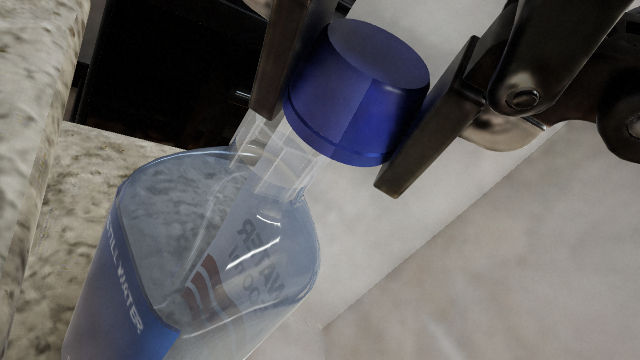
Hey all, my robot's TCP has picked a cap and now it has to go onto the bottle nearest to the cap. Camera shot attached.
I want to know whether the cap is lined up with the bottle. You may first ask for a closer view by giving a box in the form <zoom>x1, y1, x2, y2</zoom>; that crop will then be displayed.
<zoom>200, 0, 460, 260</zoom>
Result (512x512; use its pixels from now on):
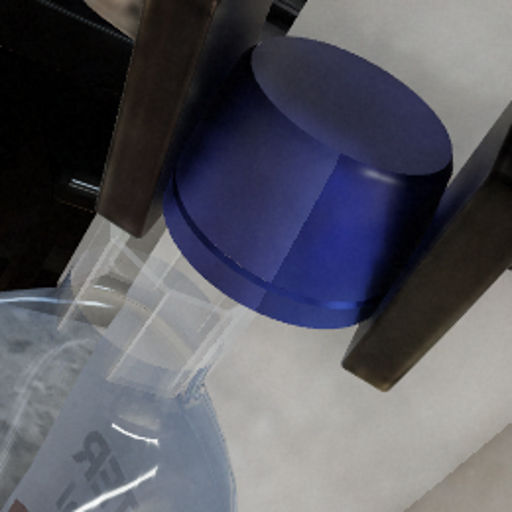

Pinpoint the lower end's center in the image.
(276, 242)

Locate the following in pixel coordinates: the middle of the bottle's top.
(189, 247)

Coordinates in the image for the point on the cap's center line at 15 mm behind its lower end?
(328, 149)

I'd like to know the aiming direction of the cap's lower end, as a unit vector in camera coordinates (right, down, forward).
[-0.37, 0.63, 0.68]

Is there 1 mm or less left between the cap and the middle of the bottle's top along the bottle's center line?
no

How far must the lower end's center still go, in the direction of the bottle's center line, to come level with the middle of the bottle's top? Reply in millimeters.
9 mm

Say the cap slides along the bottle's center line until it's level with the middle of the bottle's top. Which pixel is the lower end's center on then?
(237, 292)

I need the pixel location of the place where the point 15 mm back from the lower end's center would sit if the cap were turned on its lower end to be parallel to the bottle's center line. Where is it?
(345, 151)

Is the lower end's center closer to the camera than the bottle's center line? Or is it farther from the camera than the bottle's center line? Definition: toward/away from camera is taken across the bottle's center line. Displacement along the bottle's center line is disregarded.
closer

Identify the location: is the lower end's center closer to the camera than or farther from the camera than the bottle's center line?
closer

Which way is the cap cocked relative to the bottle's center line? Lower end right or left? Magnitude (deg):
7.2° right

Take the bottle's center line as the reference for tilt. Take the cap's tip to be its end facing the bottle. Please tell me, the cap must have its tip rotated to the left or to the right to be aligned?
To the left.

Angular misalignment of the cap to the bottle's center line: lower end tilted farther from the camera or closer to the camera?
farther

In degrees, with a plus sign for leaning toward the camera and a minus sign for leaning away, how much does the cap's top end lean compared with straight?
+8.8°

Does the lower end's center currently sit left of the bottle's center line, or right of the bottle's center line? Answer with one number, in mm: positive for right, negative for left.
+9

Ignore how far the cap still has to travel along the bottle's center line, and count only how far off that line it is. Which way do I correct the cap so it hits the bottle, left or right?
left
